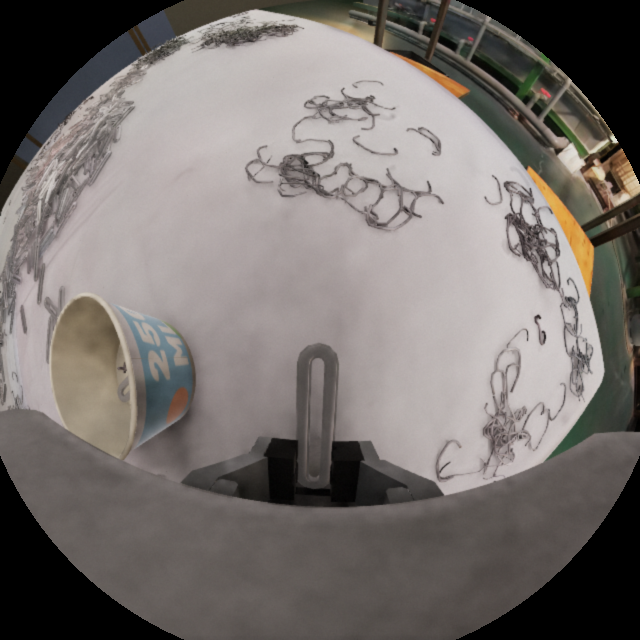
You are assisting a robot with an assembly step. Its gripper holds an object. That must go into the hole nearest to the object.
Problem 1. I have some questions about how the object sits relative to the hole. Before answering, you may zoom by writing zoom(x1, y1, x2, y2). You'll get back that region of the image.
zoom(230, 370, 380, 520)
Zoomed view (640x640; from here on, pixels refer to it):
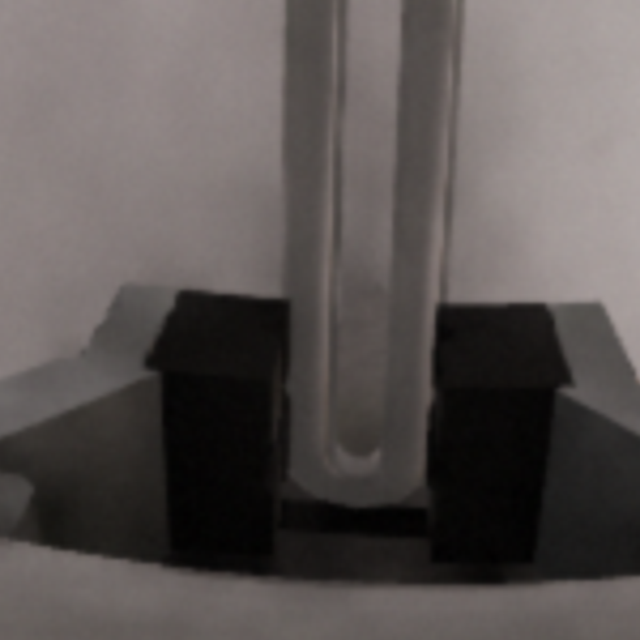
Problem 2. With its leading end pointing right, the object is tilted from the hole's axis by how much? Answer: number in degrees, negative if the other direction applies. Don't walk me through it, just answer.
0
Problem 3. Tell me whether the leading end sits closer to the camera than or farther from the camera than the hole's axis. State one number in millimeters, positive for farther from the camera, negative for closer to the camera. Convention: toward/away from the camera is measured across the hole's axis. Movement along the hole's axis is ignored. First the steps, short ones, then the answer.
Leading end at (356, 501), hole at (354, 519)
Gap along the axis ≈ 0.4 mm
Pushed straight in, it lands at (356, 504)
Its miss has a component of 15.2 px farther from the camera
Scale that way ≈ 5.62 px/mm
Offset = 15.2 / 5.62 = 2.7 mm
Answer: 2.7
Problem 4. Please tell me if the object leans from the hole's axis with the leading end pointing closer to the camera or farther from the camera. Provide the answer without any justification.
Farther
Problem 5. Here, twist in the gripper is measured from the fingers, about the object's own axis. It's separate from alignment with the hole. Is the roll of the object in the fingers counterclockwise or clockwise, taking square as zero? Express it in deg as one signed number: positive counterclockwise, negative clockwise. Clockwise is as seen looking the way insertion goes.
-1
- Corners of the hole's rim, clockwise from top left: (273, 498), (438, 508), (439, 538), (266, 528)
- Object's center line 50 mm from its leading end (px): (374, 9)
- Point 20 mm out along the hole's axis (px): (362, 339)
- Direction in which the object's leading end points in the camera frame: [-0.04, 1.00, 0.01]
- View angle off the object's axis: 49°
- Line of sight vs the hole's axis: 55°
